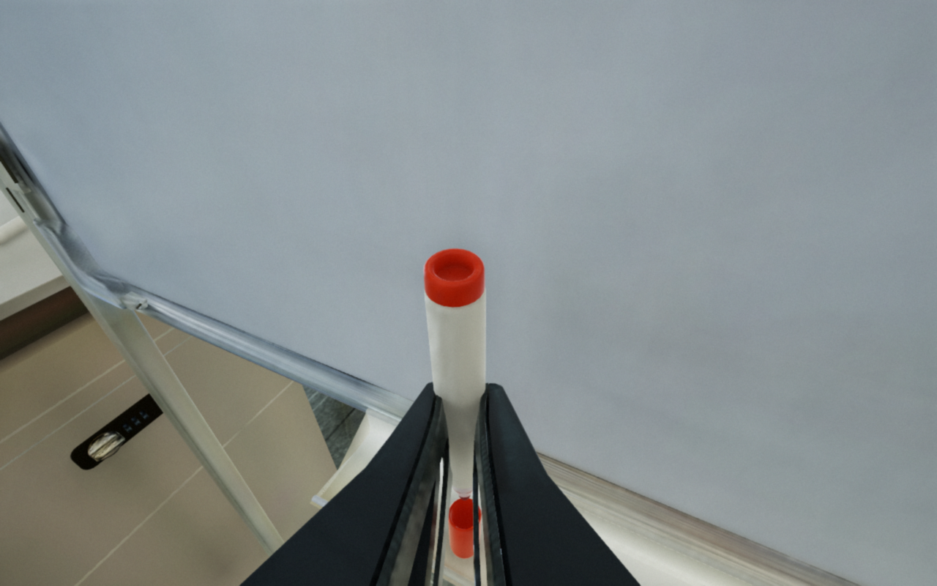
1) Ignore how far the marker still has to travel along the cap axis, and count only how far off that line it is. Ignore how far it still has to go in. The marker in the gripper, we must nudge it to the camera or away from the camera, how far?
To the camera, 4 mm.
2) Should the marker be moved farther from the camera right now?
No
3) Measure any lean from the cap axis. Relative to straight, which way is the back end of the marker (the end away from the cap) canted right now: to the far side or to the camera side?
Camera side
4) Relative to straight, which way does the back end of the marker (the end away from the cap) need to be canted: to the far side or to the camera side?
Far side
